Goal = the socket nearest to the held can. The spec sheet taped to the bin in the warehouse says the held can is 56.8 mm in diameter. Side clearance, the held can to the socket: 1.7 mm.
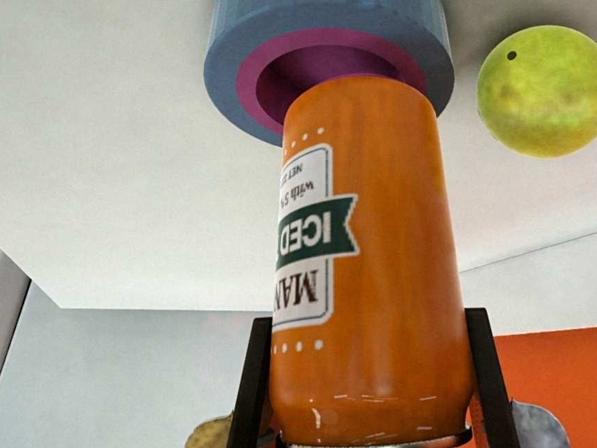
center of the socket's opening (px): (333, 99)
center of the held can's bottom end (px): (360, 114)
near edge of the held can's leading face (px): (361, 71)
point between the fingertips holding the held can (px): (370, 312)
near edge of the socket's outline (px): (329, 44)
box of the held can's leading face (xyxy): [295, 71, 424, 146]
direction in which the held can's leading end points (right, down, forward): [-0.05, -0.90, 0.43]
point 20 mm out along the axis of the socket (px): (333, 141)
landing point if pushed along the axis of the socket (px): (359, 92)
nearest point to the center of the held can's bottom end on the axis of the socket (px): (333, 121)
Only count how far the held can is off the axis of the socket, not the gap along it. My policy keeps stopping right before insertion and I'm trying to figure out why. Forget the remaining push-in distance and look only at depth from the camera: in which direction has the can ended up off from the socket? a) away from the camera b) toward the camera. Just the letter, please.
b
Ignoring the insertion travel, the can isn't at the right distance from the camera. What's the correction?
Move it farther from the camera.
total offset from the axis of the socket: 11.5 mm
